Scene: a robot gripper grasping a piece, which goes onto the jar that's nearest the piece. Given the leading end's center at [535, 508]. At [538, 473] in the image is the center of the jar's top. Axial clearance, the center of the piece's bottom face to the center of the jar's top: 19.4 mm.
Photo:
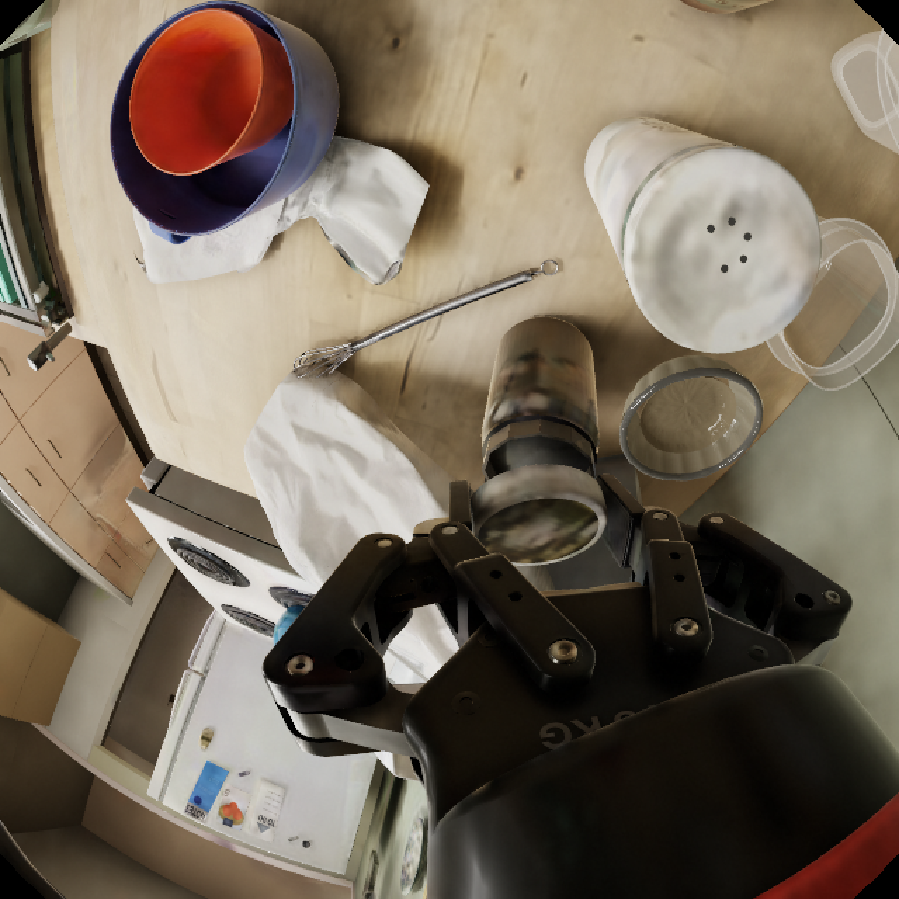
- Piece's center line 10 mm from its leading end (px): [538, 530]
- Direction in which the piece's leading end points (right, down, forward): [0.01, -0.73, 0.68]
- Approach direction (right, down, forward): [0.20, -0.73, 0.65]
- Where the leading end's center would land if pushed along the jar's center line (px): [538, 470]
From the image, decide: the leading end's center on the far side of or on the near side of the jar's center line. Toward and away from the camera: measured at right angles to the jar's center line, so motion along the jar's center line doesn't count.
Near side
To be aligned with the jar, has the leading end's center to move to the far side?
Yes
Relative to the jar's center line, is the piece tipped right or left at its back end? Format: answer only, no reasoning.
Right
